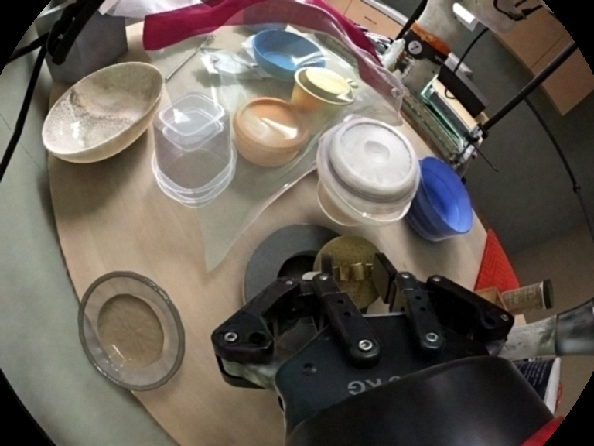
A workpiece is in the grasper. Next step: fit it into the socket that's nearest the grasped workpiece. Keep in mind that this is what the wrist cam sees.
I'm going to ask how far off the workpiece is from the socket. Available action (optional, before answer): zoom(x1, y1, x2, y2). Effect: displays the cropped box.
zoom(240, 160, 420, 340)
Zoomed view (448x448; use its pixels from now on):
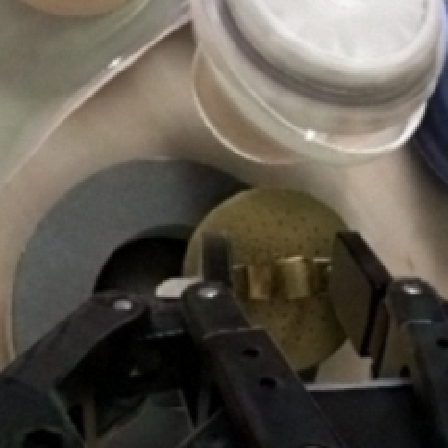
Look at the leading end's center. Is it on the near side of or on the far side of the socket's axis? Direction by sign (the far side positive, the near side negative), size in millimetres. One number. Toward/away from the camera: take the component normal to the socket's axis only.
26.1
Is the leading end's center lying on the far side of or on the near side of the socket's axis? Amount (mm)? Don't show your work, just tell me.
far side, 26.1 mm
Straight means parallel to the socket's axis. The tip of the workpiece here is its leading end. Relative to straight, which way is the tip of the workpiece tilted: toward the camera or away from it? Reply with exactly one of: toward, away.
away
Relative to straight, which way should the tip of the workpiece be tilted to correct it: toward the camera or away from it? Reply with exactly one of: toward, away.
toward
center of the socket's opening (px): (183, 315)
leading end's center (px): (275, 280)
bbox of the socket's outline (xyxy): [91, 224, 265, 410]
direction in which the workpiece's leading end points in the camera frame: [0.04, 0.30, 0.95]
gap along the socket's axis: 16.1 mm
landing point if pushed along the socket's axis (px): (250, 289)
